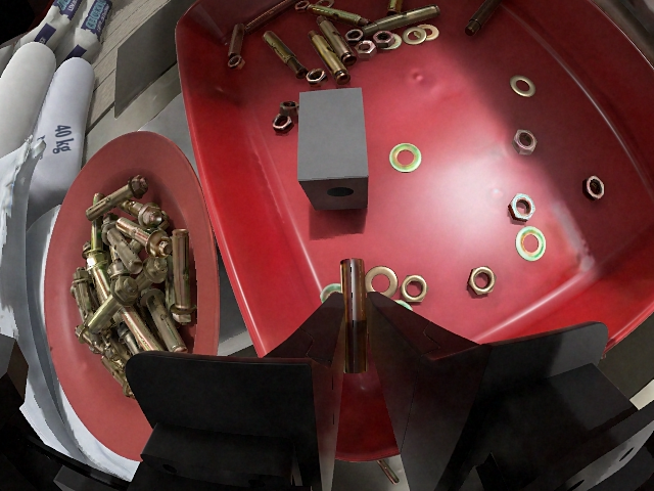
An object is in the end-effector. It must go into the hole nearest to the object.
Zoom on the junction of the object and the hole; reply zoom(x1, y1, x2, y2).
zoom(200, 130, 440, 370)
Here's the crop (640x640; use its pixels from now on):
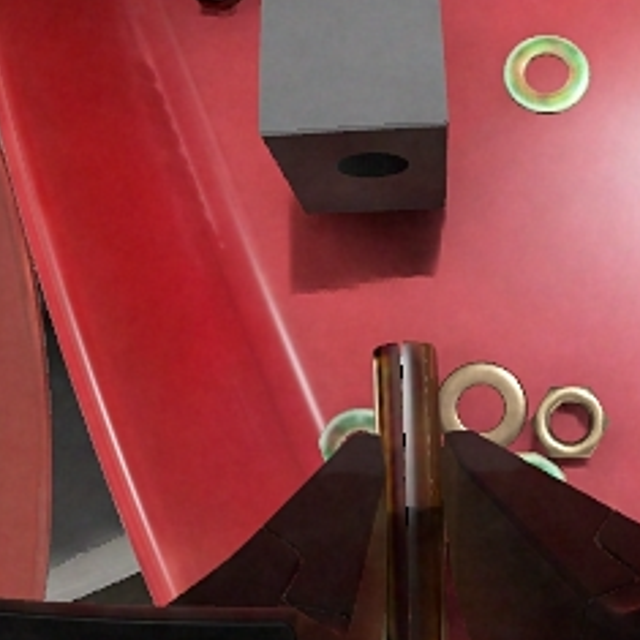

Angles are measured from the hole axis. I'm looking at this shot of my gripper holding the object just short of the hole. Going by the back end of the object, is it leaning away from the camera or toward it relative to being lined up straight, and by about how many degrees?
Toward the camera, 7°

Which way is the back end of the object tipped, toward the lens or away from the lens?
Toward the lens

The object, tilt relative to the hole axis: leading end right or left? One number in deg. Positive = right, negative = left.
-1

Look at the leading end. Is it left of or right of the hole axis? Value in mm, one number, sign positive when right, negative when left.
4

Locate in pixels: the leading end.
(404, 348)

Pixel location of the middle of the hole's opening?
(372, 165)

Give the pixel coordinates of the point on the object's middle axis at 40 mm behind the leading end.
(414, 627)

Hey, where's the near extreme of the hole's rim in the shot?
(371, 152)

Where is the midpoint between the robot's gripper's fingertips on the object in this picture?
(403, 469)

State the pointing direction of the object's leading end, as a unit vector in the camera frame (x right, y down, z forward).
[-0.02, -0.96, 0.28]

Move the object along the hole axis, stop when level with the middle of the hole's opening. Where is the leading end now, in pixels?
(398, 163)

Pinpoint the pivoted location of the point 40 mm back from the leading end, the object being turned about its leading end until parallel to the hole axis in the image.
(409, 621)

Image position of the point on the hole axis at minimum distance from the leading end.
(377, 349)
